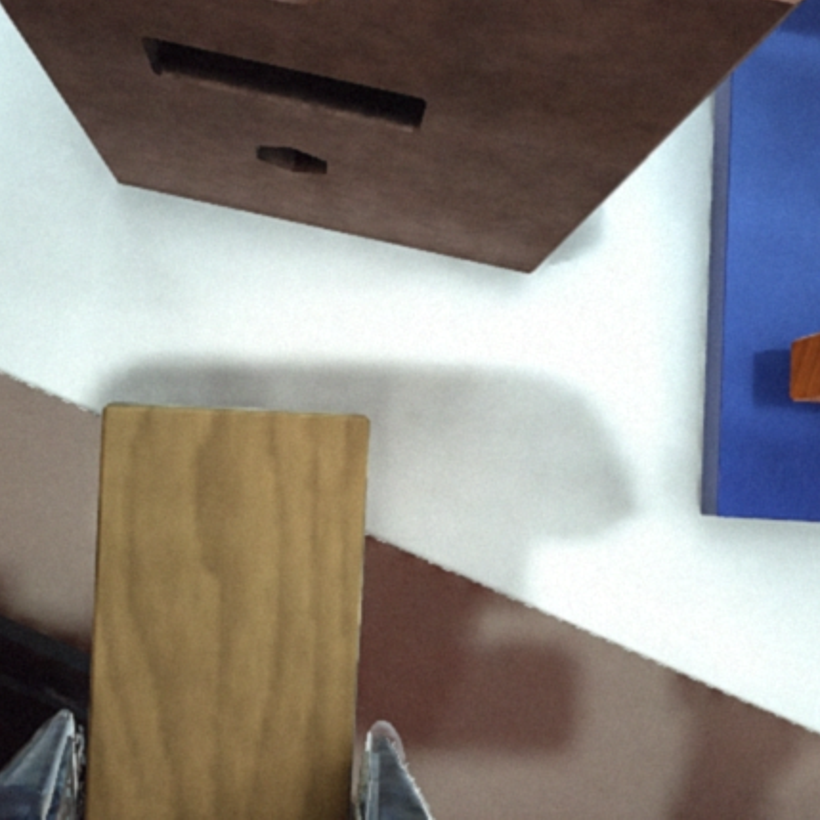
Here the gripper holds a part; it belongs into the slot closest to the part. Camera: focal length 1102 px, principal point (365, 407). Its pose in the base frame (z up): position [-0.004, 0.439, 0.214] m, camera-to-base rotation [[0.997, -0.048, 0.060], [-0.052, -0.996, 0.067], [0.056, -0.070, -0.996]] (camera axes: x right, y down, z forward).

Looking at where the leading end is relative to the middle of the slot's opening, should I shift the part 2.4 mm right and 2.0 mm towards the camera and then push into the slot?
No. That move goes the wrong way. Swing the part's rear end 9.8 degrees left and 5.1 degrees towards the camera, pivoting on its leading end. Turn it 6.9 degrees counterclockwise, as seen from its rear end. Move the part 2.4 mm left and 2.0 mm towards the camera. Then guide it straight in.
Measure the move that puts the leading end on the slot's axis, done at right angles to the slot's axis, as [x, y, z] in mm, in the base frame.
[-2.2, 0.6, 2.1]
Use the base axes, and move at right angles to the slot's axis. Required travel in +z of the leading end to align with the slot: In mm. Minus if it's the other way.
+2.1
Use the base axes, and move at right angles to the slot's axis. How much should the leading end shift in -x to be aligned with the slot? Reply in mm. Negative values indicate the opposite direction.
+2.2
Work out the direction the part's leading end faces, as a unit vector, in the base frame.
[0.10, 0.99, 0.10]
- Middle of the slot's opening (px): (285, 86)
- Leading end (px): (238, 408)
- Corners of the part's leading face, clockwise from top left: (101, 403), (108, 400), (360, 412), (372, 415)
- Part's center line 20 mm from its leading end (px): (228, 606)
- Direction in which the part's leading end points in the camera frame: [0.05, -1.00, -0.03]
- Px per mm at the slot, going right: 10.0
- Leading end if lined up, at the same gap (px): (214, 401)
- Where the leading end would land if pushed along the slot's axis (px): (307, 99)
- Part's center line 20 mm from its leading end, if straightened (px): (193, 605)
